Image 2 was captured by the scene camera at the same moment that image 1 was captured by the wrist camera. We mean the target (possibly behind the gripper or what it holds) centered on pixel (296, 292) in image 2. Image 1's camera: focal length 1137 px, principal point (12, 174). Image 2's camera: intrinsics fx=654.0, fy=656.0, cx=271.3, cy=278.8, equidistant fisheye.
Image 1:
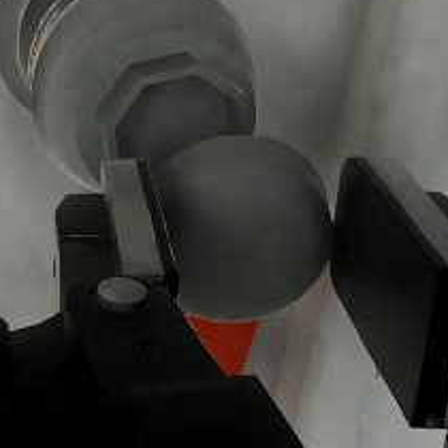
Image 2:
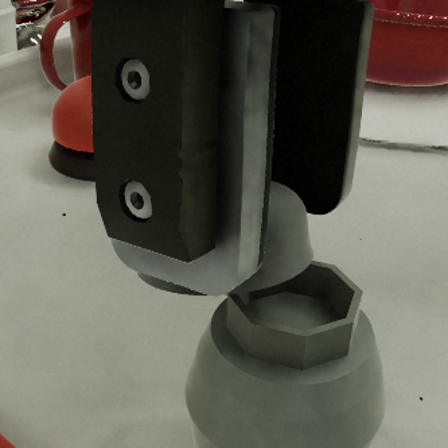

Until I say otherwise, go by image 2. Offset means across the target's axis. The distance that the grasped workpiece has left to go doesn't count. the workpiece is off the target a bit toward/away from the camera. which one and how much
toward, 1.1 mm

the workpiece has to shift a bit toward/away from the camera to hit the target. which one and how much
away, 1.1 mm

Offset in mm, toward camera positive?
1.1 mm

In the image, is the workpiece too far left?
Yes

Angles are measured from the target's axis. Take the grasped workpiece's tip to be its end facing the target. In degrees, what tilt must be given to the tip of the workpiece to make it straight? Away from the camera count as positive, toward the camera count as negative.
+10°

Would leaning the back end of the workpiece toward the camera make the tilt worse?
No

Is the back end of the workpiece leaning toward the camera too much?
No

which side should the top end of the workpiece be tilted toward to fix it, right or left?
right

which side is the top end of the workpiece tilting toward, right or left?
left

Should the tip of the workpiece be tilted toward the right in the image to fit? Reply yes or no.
no
